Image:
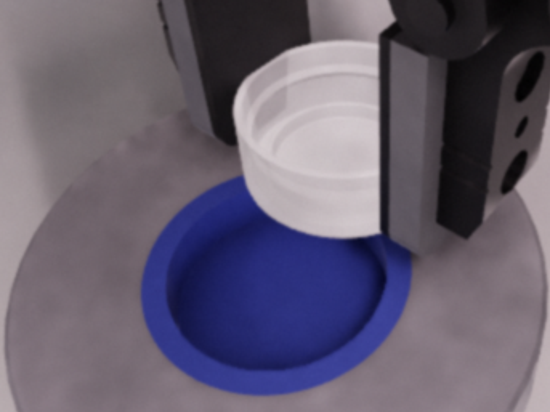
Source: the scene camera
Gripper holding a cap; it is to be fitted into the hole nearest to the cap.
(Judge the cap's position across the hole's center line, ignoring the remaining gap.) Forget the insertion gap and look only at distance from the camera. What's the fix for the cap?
Move it toward the camera.
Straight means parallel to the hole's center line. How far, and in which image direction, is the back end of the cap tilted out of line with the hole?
5° to the right
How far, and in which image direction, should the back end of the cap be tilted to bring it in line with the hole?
5° to the left
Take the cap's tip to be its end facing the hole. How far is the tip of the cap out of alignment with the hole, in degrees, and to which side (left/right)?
5 degrees, left
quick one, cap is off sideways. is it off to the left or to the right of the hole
to the right
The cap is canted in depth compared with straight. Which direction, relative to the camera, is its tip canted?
Toward the camera
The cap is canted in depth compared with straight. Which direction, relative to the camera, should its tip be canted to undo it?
Away from the camera
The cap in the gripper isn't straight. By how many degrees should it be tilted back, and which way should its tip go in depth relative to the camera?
6°, tip away from the camera
